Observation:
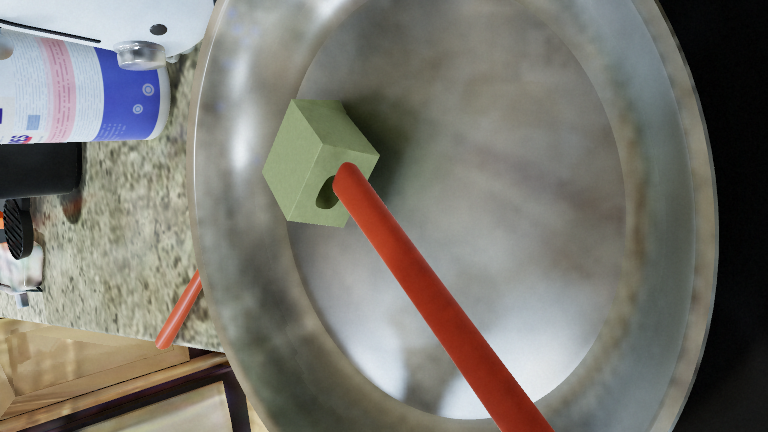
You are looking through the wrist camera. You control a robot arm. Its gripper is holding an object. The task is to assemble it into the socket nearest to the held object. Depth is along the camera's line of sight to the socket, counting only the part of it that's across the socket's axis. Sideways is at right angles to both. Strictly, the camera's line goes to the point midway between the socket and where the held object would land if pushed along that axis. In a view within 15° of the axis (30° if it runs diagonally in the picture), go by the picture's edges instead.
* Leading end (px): (340, 172)
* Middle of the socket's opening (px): (331, 192)
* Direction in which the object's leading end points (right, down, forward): [-0.42, -0.57, 0.71]
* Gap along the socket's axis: 14 mm
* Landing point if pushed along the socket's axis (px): (329, 156)
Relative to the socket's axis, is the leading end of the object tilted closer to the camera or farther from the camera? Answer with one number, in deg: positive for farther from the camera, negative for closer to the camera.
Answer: 1
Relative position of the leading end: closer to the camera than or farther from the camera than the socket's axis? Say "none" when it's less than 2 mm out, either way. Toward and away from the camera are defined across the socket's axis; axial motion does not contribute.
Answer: Closer
